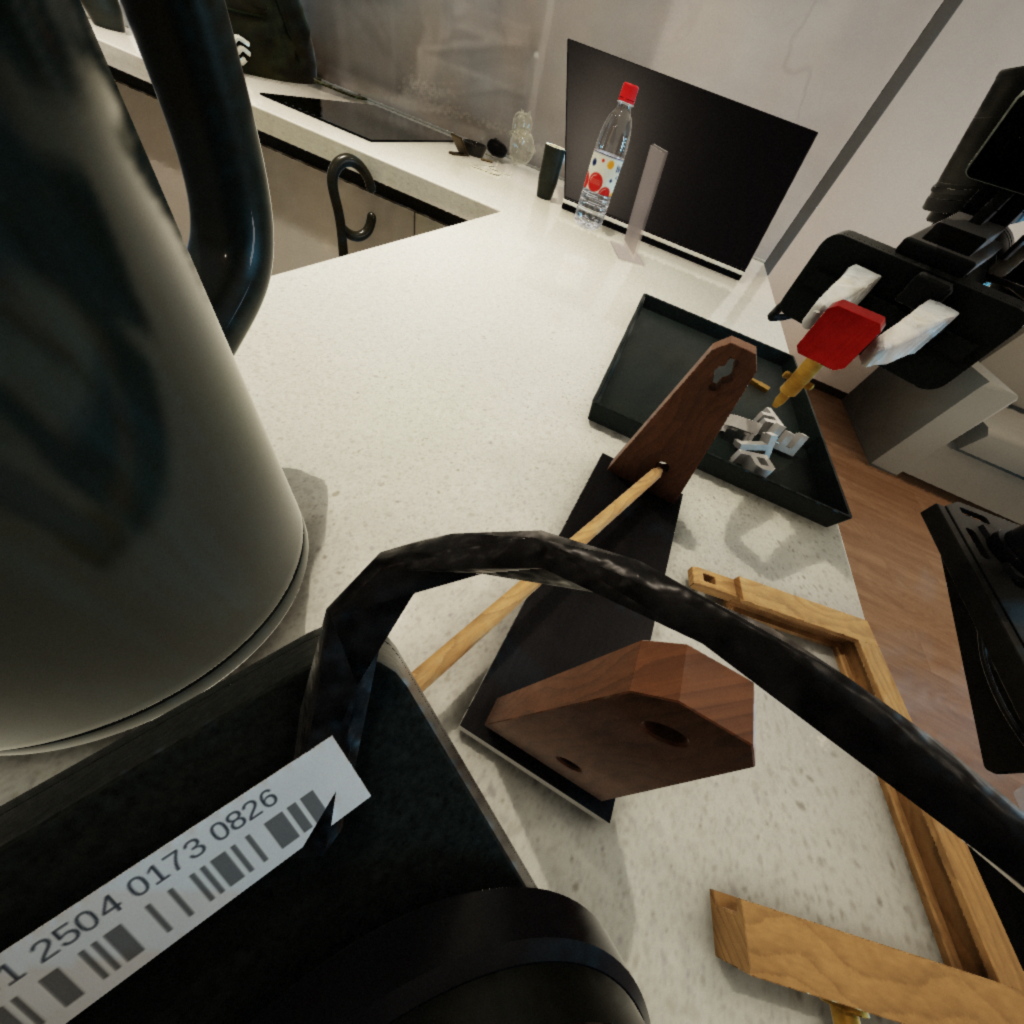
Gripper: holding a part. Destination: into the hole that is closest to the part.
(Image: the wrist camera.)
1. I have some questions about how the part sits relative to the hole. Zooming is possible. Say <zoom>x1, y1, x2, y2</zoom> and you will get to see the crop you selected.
<zoom>610, 420, 710, 520</zoom>
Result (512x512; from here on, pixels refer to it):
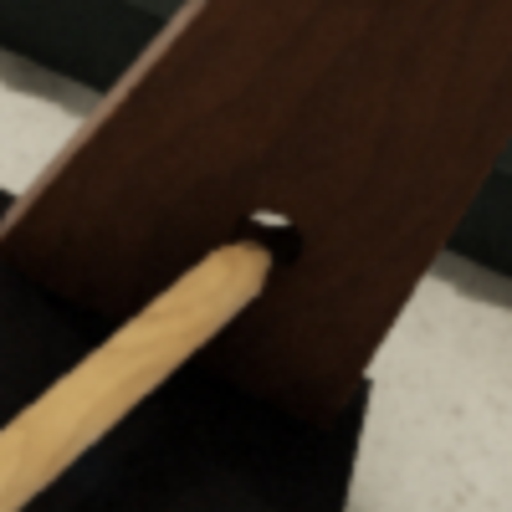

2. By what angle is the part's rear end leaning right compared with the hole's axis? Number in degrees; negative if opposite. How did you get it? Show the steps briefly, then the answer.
Leading end at (251, 258)
50 mm back along its center line: (73, 414)
If it were straight, that would be at (176, 494)
The difference has a component of 122.2 px left
At about 8.75 px/mm, that's 122.2 / 8.75 = 14.0 mm
Its rear end leans asin(14.0 / 50) = 16° that way, so its leading end points right
=> -16

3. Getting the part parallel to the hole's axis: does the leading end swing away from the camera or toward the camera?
Toward
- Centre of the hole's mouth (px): (263, 242)
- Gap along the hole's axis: 4.3 mm
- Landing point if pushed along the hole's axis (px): (257, 241)
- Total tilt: 18°
